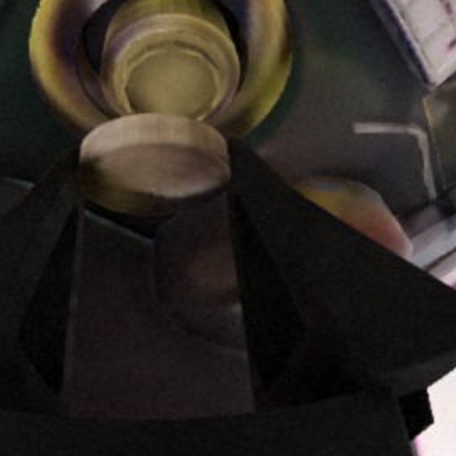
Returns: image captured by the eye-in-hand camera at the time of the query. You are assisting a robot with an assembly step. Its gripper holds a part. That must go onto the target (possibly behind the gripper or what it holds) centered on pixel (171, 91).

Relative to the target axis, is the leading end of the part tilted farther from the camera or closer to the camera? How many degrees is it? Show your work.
Leading end at (153, 157)
10 mm back along its center line: (154, 190)
If it were straight, that would be at (154, 184)
The difference has a component of 6.9 px farther from the camera
At about 2.63 px/mm, that's 6.9 / 2.63 = 2.6 mm
Its rear end leans asin(2.6 / 10) = 15° that way, so its leading end points closer to the camera
Answer: closer, 15°
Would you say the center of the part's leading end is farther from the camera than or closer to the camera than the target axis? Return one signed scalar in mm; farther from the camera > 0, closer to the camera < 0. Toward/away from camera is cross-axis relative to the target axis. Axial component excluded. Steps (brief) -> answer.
Leading end at (153, 157), target at (171, 91)
Gap along the axis ≈ 34.8 mm
Pushed straight on, it lands at (152, 86)
Its miss has a component of 5.4 px closer to the camera
Scale that way ≈ 2.45 px/mm
Offset = 5.4 / 2.45 = 2.2 mm
Answer: -2.2
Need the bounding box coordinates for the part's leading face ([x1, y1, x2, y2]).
[79, 113, 227, 191]
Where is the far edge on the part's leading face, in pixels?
(156, 191)
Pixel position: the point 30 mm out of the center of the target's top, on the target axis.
(176, 150)
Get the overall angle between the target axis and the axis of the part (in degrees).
15°
